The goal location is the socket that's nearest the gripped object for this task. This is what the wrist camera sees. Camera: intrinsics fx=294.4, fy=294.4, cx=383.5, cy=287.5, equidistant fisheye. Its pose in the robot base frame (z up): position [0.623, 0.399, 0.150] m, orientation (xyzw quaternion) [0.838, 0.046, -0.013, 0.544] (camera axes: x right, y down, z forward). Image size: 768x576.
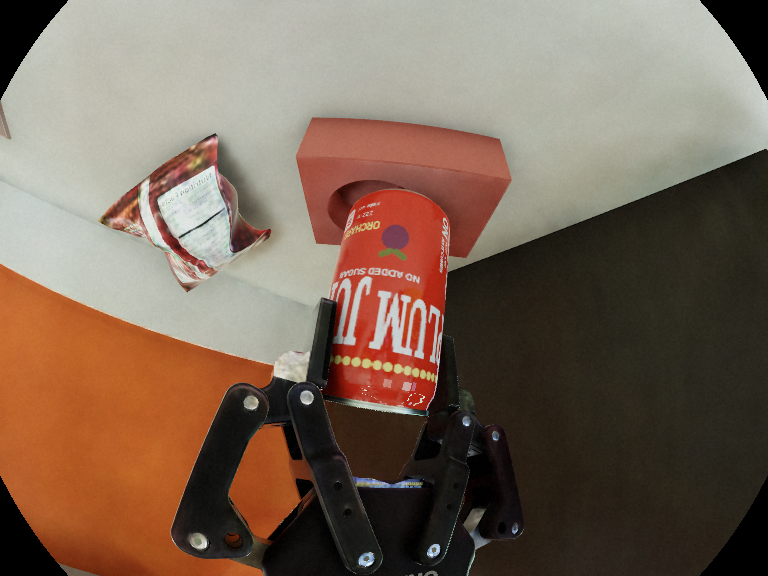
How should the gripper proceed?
Tilt the gripped object's back end 4.6° right, pivoting on its leading end. Shift the gripped object 15 mm left and 8 mm farther from the camera. Then slide it straight in.

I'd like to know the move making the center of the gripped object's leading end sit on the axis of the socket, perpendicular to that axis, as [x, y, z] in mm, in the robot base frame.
[-15.1, -8.8, 0.0]

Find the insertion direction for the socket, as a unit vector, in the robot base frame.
[0.00, 0.00, -1.00]

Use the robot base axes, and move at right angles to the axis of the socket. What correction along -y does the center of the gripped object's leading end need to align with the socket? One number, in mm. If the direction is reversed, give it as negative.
9

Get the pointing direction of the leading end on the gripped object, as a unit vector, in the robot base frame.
[0.08, 0.03, -1.00]
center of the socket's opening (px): [374, 213]
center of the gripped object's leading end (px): [400, 216]
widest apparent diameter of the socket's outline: 96 px
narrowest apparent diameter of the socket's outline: 59 px
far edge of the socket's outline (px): [373, 239]
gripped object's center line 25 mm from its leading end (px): [394, 253]
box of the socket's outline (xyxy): [327, 180, 422, 239]
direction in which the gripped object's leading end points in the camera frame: [0.15, -0.91, 0.39]
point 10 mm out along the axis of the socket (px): [373, 226]
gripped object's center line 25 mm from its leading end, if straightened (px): [398, 253]
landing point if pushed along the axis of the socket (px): [400, 207]
